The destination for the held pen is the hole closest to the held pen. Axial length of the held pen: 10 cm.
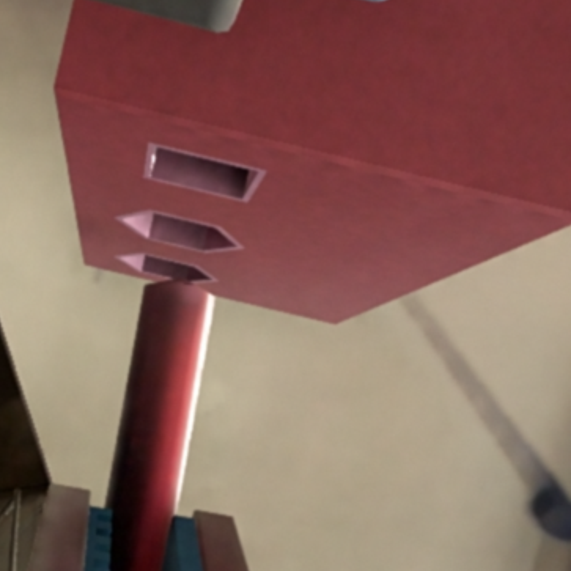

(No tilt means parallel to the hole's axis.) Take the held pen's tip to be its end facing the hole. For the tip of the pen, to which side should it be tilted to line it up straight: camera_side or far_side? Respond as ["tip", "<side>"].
["tip", "camera_side"]
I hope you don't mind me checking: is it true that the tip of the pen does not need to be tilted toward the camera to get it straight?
No
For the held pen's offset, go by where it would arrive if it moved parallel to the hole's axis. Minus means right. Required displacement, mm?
2 mm
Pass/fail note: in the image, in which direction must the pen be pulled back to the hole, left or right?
Left
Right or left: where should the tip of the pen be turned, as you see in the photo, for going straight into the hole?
right
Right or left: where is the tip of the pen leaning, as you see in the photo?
left
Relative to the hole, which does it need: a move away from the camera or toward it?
toward
